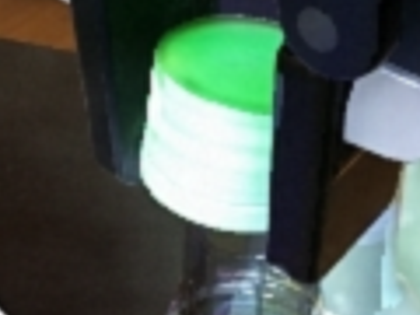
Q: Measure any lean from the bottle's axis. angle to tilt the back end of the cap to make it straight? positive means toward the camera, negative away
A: -5°
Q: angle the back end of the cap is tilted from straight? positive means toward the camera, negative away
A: +5°
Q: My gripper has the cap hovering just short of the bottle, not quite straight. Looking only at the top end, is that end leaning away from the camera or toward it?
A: Toward the camera.
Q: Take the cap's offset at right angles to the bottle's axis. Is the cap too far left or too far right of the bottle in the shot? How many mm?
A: Left, 4.1 mm
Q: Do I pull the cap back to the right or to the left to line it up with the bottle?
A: right
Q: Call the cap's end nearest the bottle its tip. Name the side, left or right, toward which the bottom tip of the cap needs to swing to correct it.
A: right
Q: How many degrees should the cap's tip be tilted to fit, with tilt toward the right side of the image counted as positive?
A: 6°
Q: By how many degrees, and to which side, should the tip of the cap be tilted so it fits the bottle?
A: 6° to the right
